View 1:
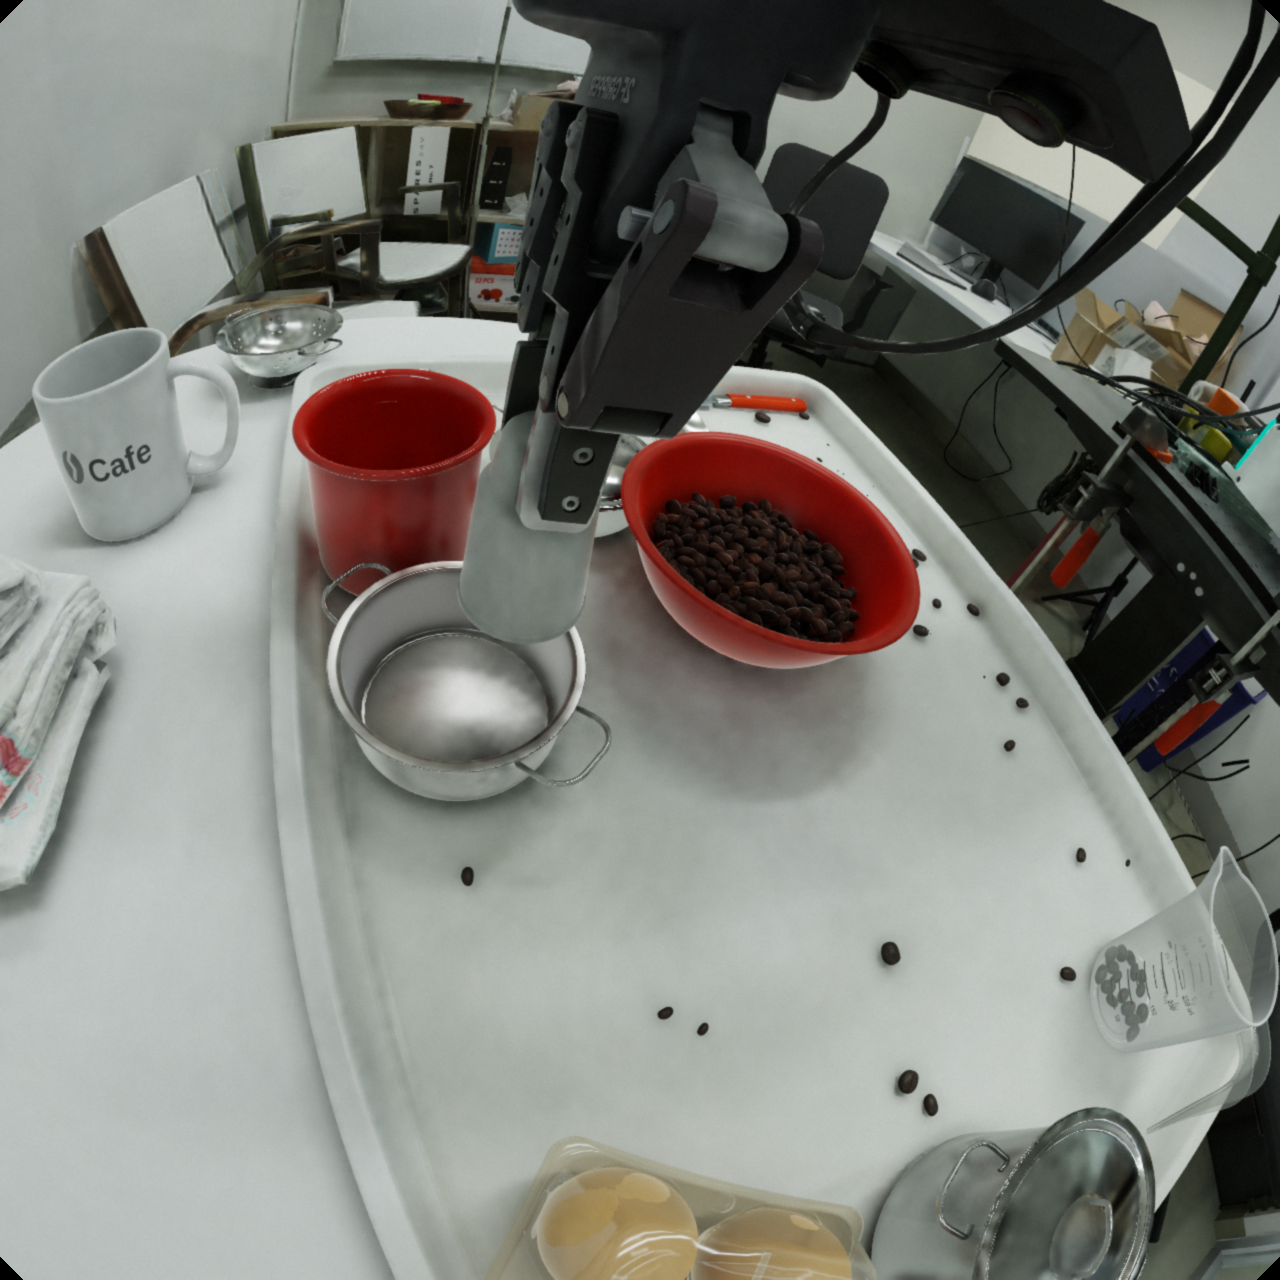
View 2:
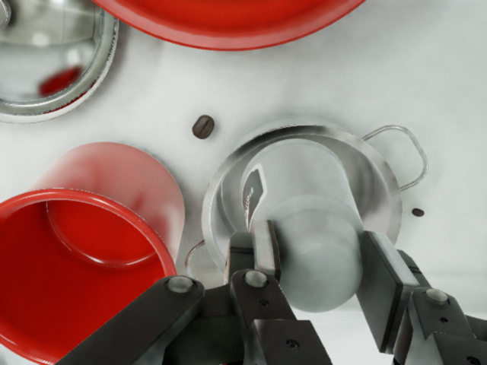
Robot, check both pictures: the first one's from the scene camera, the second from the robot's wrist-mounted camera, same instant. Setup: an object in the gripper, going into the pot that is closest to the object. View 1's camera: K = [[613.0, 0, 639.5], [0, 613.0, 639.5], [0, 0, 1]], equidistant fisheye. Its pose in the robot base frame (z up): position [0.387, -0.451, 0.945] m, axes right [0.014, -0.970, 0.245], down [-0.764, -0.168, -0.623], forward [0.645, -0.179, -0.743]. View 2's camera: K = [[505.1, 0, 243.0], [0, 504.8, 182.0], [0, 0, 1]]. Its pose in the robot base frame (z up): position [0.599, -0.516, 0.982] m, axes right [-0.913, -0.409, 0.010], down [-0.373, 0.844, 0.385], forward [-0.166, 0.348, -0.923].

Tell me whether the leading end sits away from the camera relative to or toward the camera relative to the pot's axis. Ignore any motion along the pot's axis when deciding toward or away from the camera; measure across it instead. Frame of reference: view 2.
toward
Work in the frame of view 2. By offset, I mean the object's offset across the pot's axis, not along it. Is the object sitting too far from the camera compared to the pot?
No
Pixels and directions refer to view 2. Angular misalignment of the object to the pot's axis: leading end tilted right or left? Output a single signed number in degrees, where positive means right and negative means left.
0
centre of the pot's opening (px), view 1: (456, 652)
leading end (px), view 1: (521, 594)
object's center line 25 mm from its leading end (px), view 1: (529, 544)
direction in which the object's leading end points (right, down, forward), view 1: [-0.25, 0.62, 0.74]
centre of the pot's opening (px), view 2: (301, 221)
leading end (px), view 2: (293, 189)
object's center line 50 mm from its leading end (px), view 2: (309, 246)
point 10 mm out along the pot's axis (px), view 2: (304, 231)
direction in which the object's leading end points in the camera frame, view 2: [-0.02, -0.38, 0.92]
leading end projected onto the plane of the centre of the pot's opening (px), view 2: (289, 173)
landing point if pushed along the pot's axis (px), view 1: (516, 628)
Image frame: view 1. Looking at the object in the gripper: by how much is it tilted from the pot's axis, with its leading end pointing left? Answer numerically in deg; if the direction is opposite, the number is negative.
0
